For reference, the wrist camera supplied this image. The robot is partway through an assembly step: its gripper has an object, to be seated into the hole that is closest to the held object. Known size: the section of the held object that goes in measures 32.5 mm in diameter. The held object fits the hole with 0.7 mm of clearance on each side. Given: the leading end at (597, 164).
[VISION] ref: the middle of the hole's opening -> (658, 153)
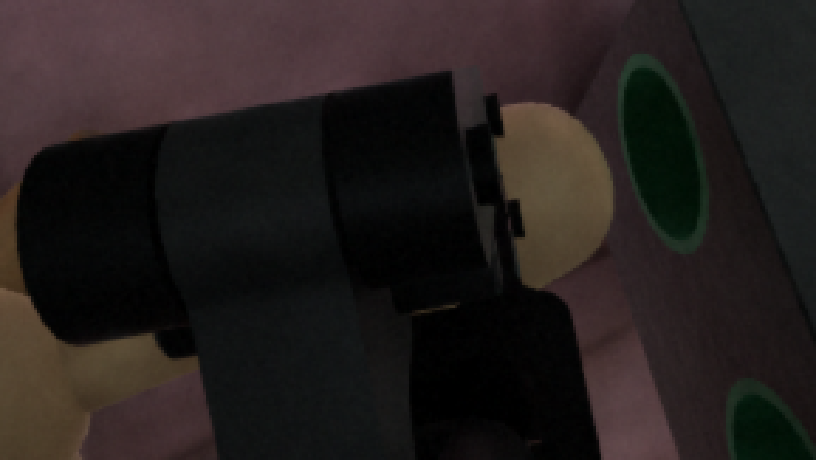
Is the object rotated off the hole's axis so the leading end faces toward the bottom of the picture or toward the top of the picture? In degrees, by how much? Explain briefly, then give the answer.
Leading end at (597, 164)
50 mm back along its center line: (340, 264)
If it were straight, that would be at (329, 229)
The difference has a component of 36.0 px toward the bottom of the picture
At about 5.85 px/mm, that's 36.0 / 5.85 = 6.2 mm
Its rear end leans asin(6.2 / 50) = 7° that way, so its leading end points toward the top of the picture
Answer: Up, 7°
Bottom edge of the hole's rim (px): (680, 240)
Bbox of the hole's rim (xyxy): [622, 67, 700, 240]
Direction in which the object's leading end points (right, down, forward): [0.90, -0.32, 0.31]
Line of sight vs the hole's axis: 68°
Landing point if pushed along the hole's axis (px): (657, 150)
